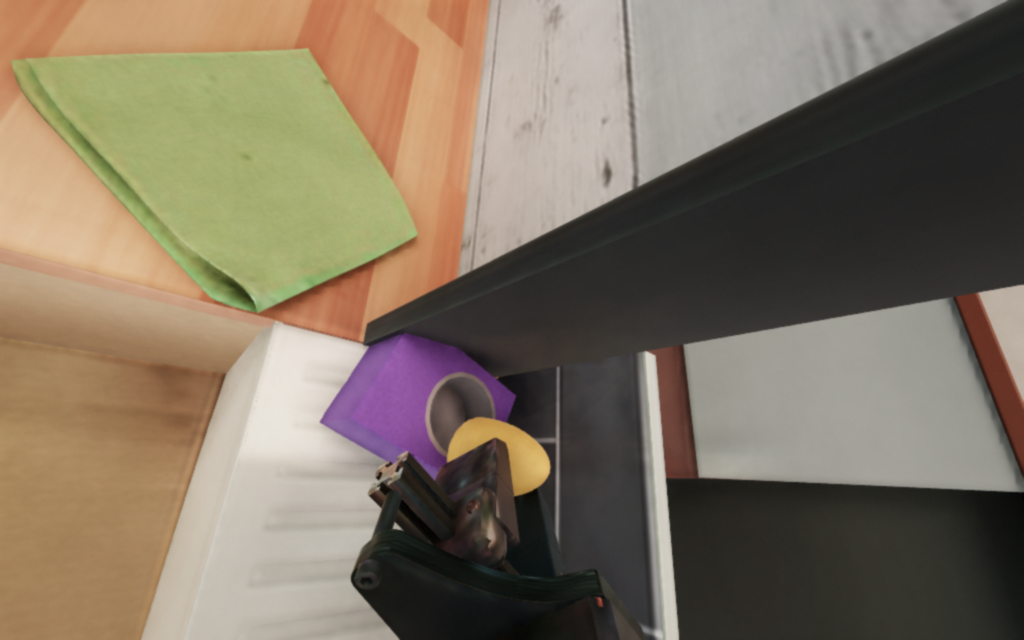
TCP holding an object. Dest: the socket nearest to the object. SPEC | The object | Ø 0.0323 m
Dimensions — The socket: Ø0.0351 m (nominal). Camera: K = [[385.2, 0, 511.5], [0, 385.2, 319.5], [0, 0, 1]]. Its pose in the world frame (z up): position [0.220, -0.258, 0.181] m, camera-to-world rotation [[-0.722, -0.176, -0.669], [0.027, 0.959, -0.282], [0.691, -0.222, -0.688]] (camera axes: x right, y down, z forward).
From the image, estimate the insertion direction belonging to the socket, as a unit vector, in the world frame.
[0.00, 0.00, -1.00]

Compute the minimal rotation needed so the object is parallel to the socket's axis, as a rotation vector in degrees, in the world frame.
[6, -2, 0]

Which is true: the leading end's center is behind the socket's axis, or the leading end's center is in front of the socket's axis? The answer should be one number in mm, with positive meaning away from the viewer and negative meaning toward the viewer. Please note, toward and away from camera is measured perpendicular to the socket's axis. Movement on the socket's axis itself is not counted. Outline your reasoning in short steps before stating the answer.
Leading end at [477, 454], socket at [463, 415]
Gap along the axis ≈ 3.4 mm
Pushed straight in, it lands at [472, 454]
Its miss has a component of 9.8 px away from the viewer
Scale that way ≈ 1.75 px/mm
Offset = 9.8 / 1.75 = 5.6 mm
Answer: 5.6

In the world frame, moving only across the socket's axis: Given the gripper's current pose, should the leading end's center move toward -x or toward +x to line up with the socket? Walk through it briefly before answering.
Move toward the bottom of the picture ≈ -17.1 mm, along [0.00, 1.00, 0.00]
Move away from the viewer ≈ -5.6 mm, along [-1.00, 0.00, 0.00]
x: -17.1 × 0.0 + -5.6 × -1.0 = 5.6 mm
Answer: +x

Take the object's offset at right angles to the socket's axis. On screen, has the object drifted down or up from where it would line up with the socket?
Down

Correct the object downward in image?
No

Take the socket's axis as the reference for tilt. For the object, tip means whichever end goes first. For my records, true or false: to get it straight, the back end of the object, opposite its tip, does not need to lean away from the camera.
False

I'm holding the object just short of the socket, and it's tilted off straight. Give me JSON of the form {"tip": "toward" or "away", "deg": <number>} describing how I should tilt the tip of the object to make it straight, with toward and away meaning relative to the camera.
{"tip": "toward", "deg": 2}

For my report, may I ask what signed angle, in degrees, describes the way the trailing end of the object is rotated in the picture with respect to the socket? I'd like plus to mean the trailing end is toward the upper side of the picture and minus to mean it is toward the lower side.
-6°

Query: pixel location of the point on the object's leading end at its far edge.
[505, 452]

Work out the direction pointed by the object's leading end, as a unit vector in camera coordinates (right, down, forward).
[-0.66, 0.13, 0.74]

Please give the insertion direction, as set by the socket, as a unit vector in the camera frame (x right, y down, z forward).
[-0.69, 0.22, 0.69]

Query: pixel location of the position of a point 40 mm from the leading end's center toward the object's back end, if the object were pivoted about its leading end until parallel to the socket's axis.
[544, 456]

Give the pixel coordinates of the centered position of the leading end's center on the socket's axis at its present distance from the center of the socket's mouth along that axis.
[467, 415]
